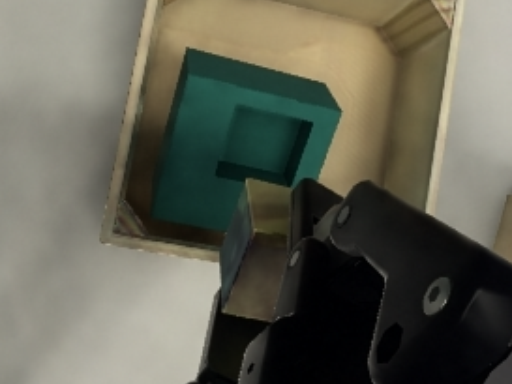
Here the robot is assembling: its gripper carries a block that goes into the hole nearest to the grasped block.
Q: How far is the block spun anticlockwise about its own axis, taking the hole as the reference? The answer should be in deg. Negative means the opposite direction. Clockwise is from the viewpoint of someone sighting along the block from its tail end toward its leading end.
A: -2
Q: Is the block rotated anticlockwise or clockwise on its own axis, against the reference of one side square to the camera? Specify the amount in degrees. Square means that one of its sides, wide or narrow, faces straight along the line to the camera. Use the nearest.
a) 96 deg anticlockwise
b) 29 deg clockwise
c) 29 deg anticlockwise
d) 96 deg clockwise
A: b
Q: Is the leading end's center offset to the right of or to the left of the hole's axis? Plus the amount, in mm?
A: left, 3 mm
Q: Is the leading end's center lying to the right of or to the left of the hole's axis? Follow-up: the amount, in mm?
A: left, 3 mm
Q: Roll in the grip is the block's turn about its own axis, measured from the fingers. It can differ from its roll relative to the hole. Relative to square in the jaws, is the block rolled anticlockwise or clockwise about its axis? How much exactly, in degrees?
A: anticlockwise, 13 deg
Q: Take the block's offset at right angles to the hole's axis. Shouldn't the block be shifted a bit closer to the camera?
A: No
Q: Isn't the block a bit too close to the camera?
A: Yes
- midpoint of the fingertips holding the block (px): [287, 249]
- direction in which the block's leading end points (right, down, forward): [-0.13, -0.48, 0.87]
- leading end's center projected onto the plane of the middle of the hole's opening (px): [253, 139]
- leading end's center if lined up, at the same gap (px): [290, 239]
